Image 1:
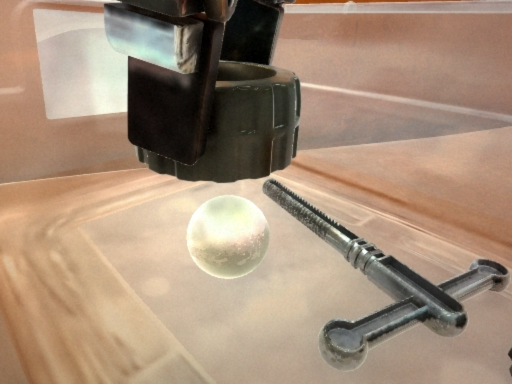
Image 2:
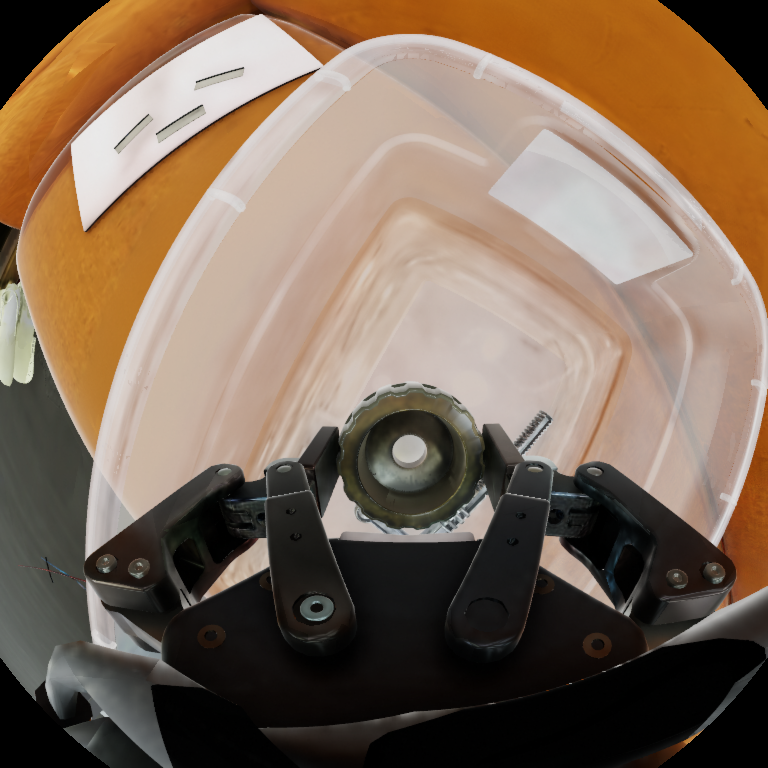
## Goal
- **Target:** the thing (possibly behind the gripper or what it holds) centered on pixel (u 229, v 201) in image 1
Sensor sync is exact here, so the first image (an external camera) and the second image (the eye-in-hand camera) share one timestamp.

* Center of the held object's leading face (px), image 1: (218, 149)
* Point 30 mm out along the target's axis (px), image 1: (231, 133)
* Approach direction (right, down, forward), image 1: [-0.06, 0.88, 0.47]
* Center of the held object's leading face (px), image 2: (408, 446)
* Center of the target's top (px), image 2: (408, 445)
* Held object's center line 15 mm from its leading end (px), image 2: (410, 454)
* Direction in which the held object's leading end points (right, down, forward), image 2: [0.02, -0.04, 1.00]
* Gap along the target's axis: 22.8 mm
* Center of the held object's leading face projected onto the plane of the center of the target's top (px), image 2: (406, 436)
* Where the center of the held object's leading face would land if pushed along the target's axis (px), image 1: (217, 200)
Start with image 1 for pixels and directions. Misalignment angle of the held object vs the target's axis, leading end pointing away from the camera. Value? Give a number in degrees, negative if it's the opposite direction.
-0.2
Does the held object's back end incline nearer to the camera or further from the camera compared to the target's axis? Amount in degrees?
0.2° further
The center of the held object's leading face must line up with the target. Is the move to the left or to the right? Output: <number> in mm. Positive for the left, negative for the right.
-5.0
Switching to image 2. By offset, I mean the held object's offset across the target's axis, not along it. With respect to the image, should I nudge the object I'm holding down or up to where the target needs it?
down
